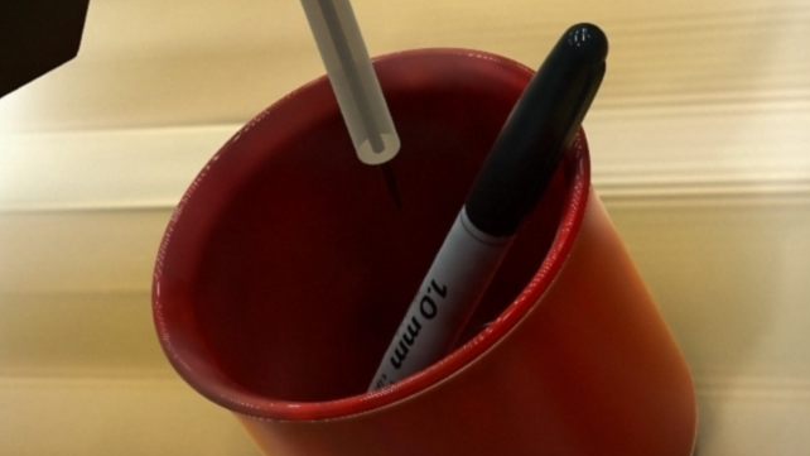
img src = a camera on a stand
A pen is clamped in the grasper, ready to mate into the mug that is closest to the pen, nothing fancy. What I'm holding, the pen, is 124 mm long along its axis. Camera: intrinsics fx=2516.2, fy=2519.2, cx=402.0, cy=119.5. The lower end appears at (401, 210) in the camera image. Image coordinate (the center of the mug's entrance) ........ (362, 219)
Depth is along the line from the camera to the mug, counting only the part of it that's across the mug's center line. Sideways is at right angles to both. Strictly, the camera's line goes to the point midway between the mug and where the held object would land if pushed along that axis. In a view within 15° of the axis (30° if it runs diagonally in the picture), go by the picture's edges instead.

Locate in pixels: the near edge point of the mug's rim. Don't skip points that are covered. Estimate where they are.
(446, 356)
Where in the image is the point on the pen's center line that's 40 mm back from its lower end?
(343, 50)
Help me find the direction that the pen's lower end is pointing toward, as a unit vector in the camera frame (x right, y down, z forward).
[0.25, 0.72, 0.64]
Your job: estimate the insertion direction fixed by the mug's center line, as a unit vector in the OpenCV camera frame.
[0.39, 0.65, 0.65]
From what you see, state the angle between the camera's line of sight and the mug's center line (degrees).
48.0°
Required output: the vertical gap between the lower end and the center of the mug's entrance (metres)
0.0018 m
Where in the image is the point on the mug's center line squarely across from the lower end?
(358, 212)
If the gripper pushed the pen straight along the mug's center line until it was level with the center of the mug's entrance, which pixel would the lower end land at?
(405, 217)
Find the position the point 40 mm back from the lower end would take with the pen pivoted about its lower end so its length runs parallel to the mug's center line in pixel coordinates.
(313, 66)
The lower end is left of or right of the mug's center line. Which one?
right
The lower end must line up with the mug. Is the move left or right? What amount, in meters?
left, 0.0069 m
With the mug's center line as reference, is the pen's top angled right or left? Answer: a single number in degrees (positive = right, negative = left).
8.6
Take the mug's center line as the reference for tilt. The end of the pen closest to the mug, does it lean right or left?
It leans left.
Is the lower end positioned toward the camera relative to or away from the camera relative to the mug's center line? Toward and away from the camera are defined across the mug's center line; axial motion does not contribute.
toward
